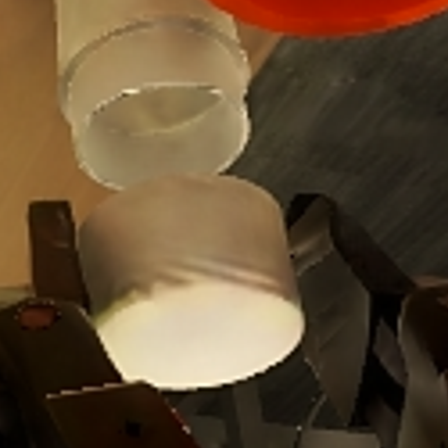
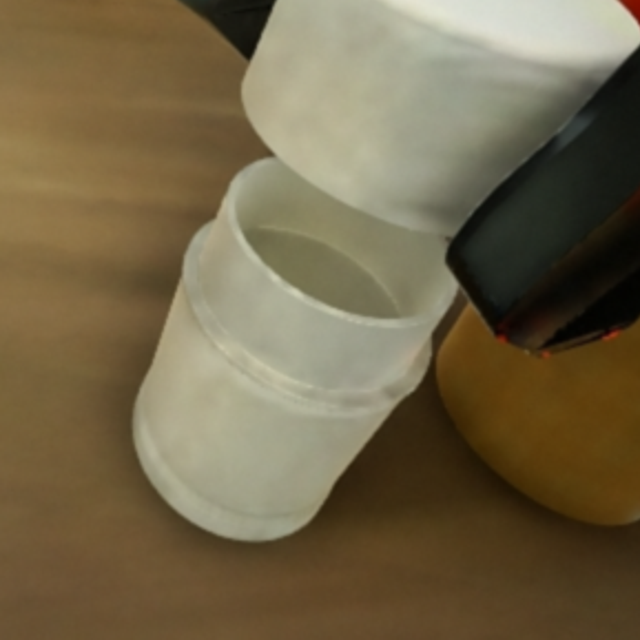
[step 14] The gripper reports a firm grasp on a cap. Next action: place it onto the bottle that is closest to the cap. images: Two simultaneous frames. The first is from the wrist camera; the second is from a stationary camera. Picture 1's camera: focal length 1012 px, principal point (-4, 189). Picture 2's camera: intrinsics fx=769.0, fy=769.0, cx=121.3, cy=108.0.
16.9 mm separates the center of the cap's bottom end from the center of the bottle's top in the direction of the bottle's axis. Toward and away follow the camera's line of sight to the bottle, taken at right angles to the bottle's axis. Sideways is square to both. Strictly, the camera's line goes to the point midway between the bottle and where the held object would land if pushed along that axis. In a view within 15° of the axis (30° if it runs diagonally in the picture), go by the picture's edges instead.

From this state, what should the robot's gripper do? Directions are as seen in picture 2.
Shift the cap 0.6 mm right and 3.2 mm away from the camera. Then slide it straight on.
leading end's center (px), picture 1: (178, 234)
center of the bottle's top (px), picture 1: (161, 142)
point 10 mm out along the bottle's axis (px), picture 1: (169, 189)
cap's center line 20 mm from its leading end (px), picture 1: (196, 345)
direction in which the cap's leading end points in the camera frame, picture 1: [-0.02, -0.80, 0.60]
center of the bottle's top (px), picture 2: (341, 230)
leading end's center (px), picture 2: (387, 131)
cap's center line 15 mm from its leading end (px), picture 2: (449, 11)
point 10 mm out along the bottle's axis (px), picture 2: (374, 168)
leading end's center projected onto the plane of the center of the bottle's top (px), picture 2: (329, 241)
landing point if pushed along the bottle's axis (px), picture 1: (165, 153)

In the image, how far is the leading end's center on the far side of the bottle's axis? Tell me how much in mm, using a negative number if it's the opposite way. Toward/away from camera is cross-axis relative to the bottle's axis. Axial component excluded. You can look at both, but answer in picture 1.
3.2

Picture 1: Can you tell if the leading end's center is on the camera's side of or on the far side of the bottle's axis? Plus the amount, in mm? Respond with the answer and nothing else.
far side, 3.2 mm
